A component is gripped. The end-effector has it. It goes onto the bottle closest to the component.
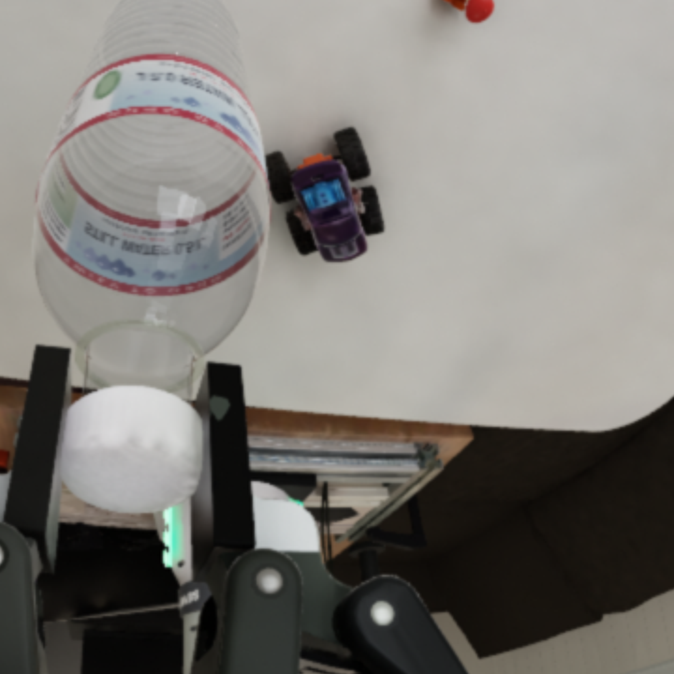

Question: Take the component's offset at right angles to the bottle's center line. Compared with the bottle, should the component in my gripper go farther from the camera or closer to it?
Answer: It should go closer to the camera.
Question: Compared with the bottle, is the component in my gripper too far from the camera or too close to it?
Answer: It's too far from the camera.
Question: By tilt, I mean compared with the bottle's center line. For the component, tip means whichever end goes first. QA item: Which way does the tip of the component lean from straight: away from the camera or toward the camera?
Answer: The tip leans 9.9° away from the camera.
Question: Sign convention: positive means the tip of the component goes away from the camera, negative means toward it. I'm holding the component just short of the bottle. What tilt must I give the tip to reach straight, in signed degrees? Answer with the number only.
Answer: -9.9
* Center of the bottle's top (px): (136, 403)
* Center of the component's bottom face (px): (133, 431)
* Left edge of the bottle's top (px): (81, 399)
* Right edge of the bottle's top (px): (192, 406)
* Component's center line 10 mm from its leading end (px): (131, 473)
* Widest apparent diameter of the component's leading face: 142 px
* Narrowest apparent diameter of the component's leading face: 87 px
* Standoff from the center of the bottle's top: 5.8 mm
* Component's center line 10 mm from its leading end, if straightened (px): (130, 477)
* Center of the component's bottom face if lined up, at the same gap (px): (134, 428)
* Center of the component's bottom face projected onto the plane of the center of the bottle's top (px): (134, 406)
